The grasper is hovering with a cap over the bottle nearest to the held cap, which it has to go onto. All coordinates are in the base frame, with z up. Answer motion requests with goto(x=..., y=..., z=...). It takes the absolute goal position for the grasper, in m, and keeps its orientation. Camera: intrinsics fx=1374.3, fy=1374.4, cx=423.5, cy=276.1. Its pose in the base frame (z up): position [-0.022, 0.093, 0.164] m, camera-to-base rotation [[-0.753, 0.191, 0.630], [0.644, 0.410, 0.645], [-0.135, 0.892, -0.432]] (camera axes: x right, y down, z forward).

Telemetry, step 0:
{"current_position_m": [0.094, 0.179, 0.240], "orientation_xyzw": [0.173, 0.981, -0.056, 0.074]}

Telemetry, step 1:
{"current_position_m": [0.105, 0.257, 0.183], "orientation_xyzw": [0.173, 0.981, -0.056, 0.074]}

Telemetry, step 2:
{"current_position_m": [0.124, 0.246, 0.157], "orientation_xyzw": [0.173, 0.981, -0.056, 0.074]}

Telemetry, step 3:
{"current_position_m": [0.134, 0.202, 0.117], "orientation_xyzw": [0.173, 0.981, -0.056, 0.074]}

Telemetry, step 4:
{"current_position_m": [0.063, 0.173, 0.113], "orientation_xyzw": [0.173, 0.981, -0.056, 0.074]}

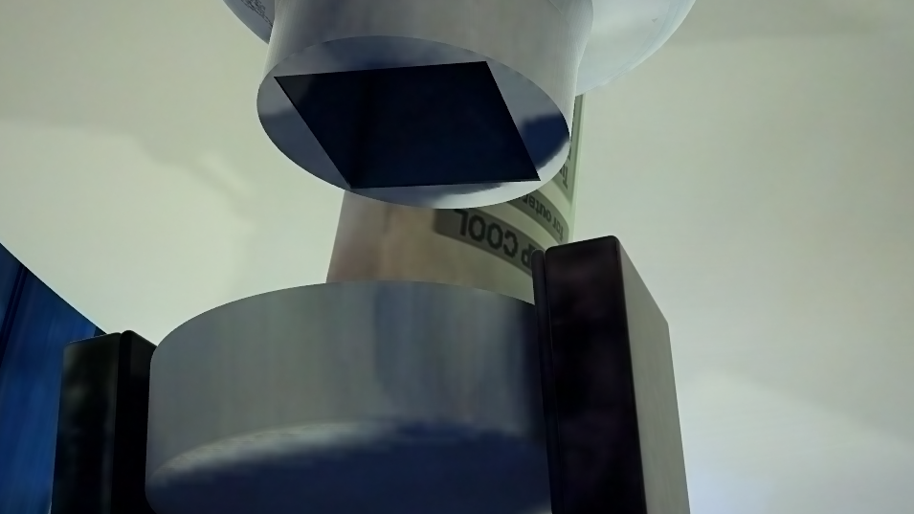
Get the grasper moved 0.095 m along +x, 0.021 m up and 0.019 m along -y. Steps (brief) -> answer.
Now at [0.063, 0.173, 0.113]
Move by [0.095, -0.019, 0.021]
x: 0.063 + 0.095 = 0.158
y: 0.173 - 0.019 = 0.154
z: 0.113 + 0.021 = 0.134
Answer: goto(x=0.158, y=0.154, z=0.134)
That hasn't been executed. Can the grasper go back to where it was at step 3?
goto(x=0.134, y=0.202, z=0.117)
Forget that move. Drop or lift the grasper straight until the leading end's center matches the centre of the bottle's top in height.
goto(x=0.063, y=0.173, z=0.088)
